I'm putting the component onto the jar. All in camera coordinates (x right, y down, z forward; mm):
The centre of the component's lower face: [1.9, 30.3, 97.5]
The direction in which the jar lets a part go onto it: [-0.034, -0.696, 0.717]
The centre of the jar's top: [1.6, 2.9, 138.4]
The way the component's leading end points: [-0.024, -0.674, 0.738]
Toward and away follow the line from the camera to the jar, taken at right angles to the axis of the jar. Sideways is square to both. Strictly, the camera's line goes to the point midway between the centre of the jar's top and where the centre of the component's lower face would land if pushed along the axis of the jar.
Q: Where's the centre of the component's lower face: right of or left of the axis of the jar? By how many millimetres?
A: Left, 1.0 mm
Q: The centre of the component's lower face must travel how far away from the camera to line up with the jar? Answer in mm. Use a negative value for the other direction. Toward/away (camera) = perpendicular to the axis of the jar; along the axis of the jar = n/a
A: +8.9
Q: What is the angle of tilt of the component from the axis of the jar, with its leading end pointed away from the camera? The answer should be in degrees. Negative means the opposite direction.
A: +2
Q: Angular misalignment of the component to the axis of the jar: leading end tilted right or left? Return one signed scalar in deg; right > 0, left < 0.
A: 0
